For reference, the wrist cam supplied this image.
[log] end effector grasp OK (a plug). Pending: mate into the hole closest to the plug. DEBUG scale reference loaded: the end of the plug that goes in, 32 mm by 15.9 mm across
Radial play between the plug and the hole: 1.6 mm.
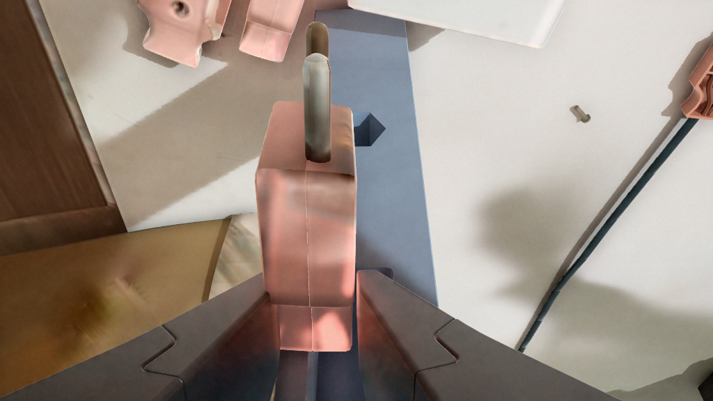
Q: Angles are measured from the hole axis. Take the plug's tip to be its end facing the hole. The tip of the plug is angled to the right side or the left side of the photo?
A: It is angled to the left side.

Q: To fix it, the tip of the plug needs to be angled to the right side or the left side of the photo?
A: It needs to be angled to the right side.

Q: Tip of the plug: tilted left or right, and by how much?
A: Left by 4°

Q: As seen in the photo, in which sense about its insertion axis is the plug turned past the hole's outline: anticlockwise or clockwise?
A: anticlockwise

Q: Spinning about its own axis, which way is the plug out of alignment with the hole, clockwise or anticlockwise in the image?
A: It's out anticlockwise.

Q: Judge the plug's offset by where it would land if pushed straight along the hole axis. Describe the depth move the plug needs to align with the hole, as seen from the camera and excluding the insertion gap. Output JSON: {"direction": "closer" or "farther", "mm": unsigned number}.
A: {"direction": "closer", "mm": 2.2}

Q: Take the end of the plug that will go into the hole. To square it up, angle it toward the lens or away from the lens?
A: Away from the lens

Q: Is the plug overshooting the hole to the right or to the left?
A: left
